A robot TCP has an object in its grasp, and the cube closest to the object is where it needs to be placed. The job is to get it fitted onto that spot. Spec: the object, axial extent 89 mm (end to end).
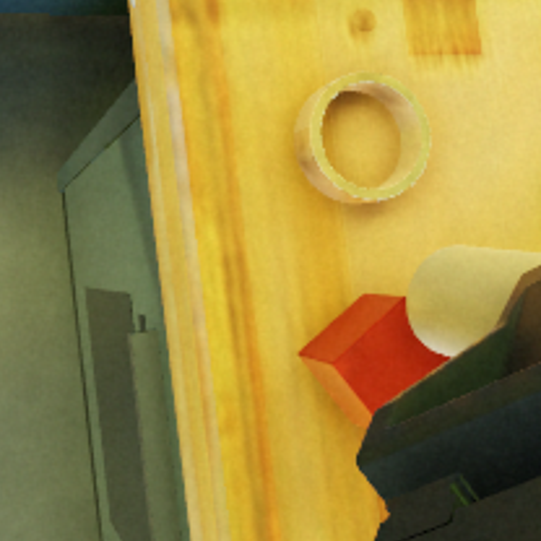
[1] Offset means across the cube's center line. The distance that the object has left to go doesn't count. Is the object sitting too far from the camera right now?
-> Yes
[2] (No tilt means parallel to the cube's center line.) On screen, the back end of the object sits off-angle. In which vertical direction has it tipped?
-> Down
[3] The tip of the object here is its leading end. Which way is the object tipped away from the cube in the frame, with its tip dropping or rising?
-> rising
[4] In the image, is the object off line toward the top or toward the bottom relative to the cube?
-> Toward the top
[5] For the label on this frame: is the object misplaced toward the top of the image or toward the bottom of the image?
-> Top
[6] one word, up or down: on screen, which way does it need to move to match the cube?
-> down
